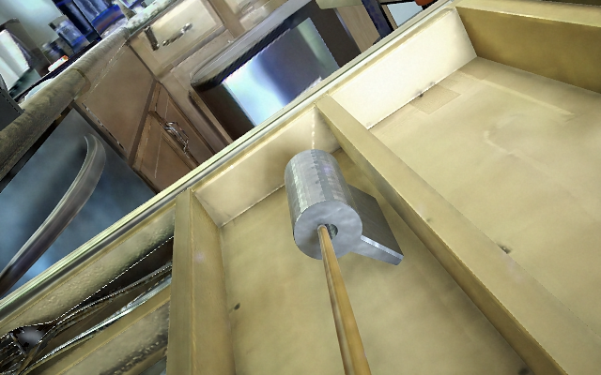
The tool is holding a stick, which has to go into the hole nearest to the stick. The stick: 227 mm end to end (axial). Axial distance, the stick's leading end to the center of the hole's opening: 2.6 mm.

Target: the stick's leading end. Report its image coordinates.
(322, 228)

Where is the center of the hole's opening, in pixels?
(328, 231)

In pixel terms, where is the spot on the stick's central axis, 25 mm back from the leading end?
(332, 270)

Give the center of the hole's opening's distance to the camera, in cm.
18.2 cm

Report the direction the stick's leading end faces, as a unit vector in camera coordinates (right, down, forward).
[-0.09, -0.45, 0.89]

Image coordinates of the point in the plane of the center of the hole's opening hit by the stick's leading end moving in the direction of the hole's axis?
(321, 224)

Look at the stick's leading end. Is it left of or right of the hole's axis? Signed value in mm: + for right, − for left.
-2

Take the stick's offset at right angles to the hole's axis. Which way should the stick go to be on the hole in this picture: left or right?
right

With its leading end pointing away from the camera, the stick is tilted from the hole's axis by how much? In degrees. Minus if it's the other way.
1

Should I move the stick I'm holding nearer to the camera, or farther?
I should move it farther.

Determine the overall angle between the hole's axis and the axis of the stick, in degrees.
1
